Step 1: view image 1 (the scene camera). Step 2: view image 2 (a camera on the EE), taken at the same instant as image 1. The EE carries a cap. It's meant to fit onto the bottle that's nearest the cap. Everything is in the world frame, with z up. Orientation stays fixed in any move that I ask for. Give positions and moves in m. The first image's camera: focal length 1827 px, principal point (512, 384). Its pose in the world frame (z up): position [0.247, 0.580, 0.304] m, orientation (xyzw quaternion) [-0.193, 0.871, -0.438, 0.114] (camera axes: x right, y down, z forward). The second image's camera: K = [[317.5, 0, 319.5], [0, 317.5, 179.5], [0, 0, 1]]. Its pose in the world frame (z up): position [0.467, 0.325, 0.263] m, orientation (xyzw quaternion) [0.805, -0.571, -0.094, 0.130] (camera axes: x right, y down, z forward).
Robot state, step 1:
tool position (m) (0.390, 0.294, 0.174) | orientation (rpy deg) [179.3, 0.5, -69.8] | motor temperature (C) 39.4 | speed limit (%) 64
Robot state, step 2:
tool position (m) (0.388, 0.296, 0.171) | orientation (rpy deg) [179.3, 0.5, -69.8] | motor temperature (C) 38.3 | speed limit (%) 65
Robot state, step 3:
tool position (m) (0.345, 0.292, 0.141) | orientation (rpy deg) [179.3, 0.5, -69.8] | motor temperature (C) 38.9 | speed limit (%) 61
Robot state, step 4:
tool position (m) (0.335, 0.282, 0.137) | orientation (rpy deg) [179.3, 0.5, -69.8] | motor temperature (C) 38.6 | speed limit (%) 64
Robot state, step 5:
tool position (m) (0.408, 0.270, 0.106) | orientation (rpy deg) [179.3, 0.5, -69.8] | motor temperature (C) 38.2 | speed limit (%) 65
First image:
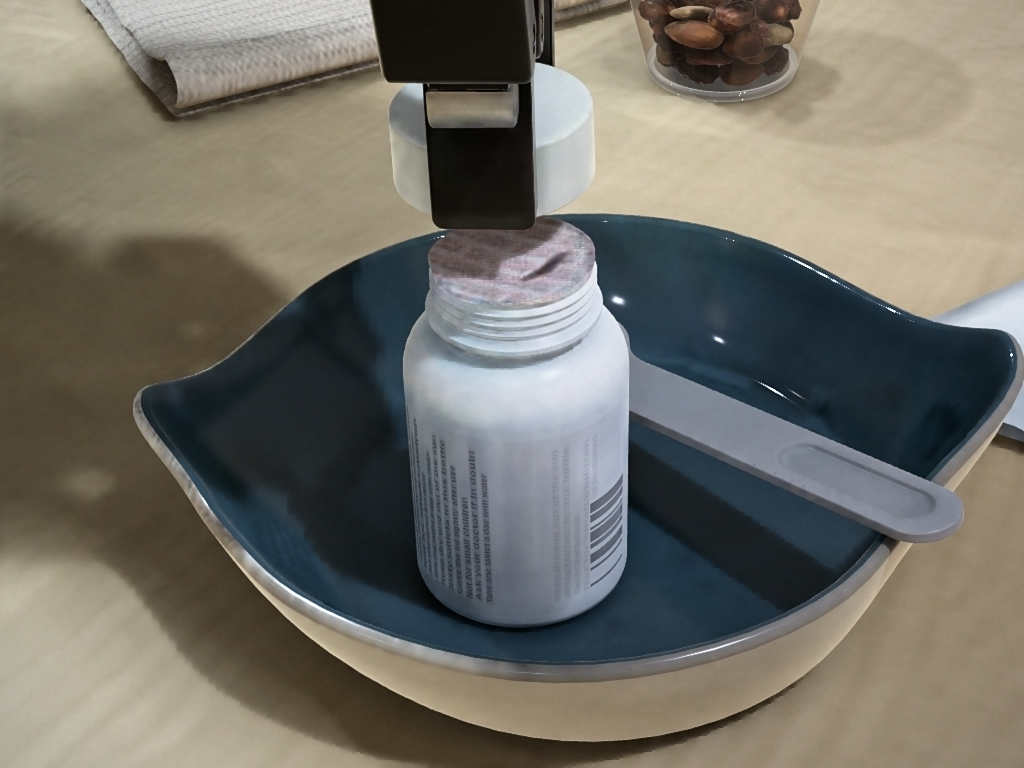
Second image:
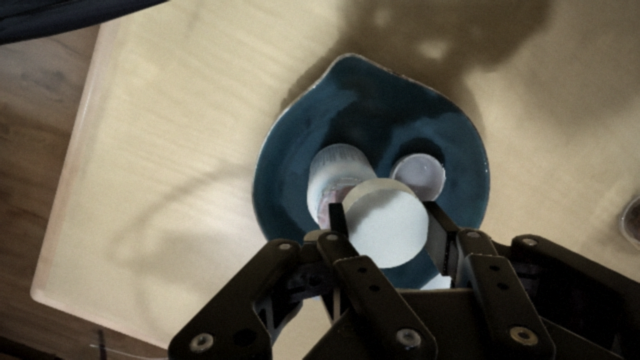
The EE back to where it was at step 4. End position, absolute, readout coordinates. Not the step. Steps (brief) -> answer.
Now at (0.408, 0.270, 0.106)
Move by (-0.073, 0.012, 0.031)
x: 0.408 - 0.073 = 0.335
y: 0.270 + 0.012 = 0.282
z: 0.106 + 0.031 = 0.137
Final answer: (0.335, 0.282, 0.137)

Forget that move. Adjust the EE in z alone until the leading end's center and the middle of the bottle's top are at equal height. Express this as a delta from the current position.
(0.000, 0.000, -0.012)

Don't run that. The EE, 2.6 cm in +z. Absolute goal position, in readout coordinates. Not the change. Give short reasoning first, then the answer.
Now at (0.408, 0.270, 0.106)
Move by (0.000, 0.000, 0.026)
x: 0.408 + 0.000 = 0.408
y: 0.270 + 0.000 = 0.270
z: 0.106 + 0.026 = 0.132
Final answer: (0.408, 0.270, 0.132)
